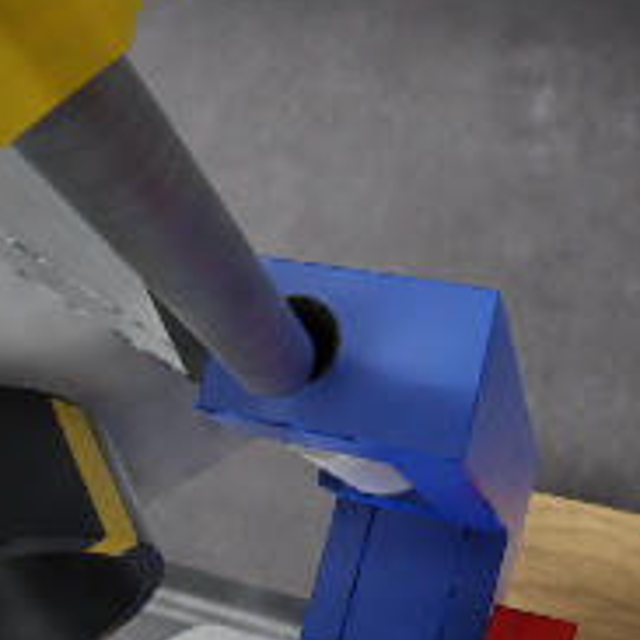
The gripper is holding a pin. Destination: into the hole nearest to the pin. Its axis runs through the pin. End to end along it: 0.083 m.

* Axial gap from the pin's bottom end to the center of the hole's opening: 1.2 mm

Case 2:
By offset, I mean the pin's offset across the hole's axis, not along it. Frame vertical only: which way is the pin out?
Toward the bottom
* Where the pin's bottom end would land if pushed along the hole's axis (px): (291, 380)
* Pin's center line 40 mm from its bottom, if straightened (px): (57, 170)
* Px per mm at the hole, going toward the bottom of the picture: 10.2
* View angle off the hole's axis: 24.9°

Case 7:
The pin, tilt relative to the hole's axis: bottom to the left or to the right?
Left

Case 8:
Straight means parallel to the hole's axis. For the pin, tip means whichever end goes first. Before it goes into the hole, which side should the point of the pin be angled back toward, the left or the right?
It should be angled back toward the right.
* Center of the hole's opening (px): (292, 341)

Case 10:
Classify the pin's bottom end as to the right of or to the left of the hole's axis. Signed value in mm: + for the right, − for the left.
-0.1
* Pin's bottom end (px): (287, 376)

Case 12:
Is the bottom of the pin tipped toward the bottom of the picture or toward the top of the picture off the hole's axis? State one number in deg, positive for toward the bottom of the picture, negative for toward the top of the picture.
1.7

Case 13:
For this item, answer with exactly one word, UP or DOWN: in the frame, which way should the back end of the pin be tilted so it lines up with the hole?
DOWN
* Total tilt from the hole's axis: 4.0°
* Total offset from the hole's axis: 3.7 mm
